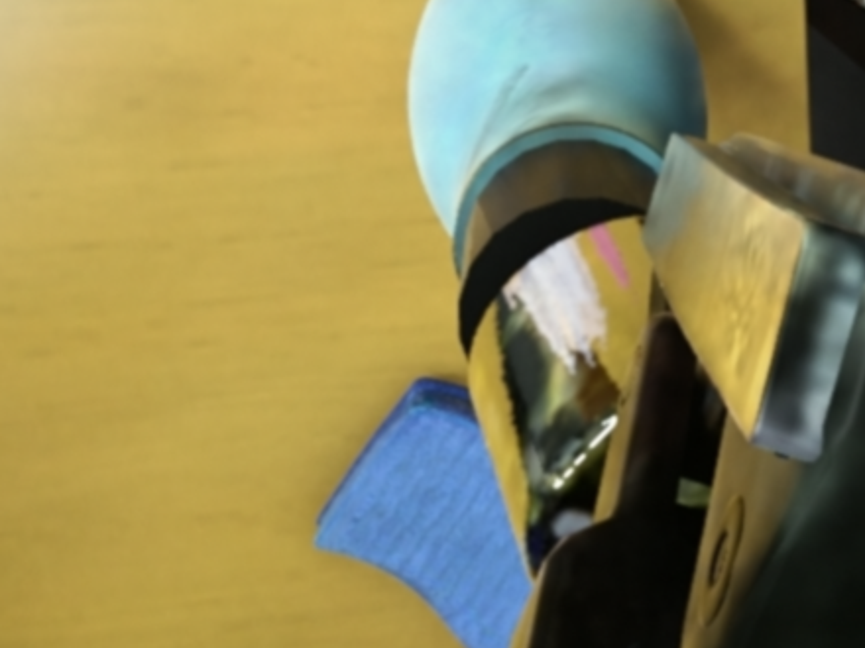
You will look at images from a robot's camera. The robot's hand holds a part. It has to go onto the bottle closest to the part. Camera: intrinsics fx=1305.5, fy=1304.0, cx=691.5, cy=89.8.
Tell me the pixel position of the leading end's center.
[621, 344]

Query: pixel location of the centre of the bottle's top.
[584, 316]

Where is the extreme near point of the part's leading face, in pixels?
[614, 218]

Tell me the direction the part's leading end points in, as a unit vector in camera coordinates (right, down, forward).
[-0.35, -0.47, 0.81]

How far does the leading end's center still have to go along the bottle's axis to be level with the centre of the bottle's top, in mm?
12 mm

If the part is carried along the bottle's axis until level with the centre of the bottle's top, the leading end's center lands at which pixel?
[615, 306]

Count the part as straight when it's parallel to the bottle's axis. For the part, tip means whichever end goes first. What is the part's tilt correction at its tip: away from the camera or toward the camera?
The tip needs 17.6° away from the camera.

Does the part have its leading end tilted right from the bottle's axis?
No

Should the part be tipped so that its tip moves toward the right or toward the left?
Its tip should move toward the right.
